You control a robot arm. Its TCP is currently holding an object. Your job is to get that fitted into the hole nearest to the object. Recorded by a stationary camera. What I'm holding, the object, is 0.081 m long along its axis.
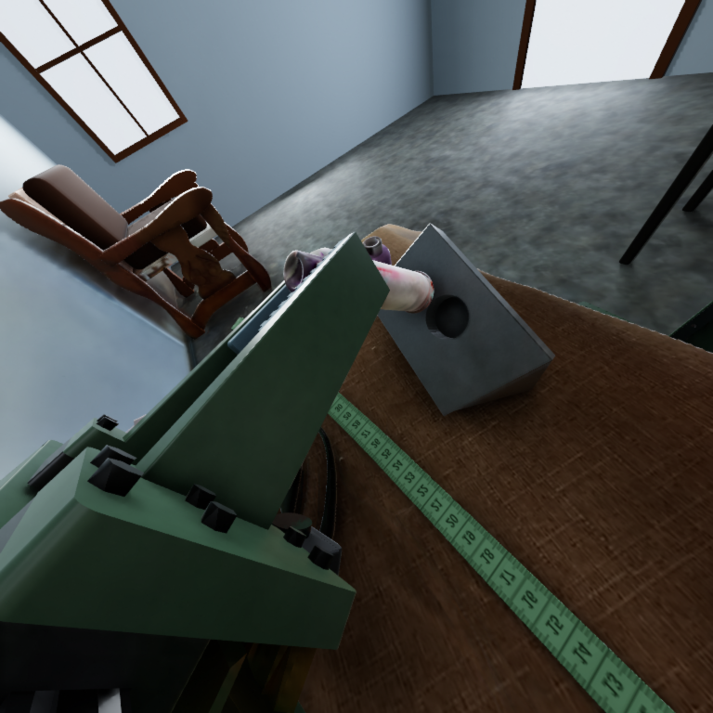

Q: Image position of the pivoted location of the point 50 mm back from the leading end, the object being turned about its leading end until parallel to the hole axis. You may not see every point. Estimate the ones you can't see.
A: (356, 282)
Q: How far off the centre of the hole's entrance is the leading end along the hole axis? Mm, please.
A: 11 mm
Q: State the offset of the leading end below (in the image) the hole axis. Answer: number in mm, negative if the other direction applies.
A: -12
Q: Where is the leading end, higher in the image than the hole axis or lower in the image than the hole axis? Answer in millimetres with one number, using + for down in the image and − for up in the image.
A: -12
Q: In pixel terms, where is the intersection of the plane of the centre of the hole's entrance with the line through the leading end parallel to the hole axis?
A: (424, 294)
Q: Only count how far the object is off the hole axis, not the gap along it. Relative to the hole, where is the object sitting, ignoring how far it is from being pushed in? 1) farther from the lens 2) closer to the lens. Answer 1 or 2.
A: 1
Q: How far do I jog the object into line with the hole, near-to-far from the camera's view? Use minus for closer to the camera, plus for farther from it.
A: -16 mm
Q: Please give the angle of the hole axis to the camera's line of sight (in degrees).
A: 23°
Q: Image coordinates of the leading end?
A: (415, 292)
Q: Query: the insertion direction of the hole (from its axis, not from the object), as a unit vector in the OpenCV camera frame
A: [0.68, -0.11, 0.72]
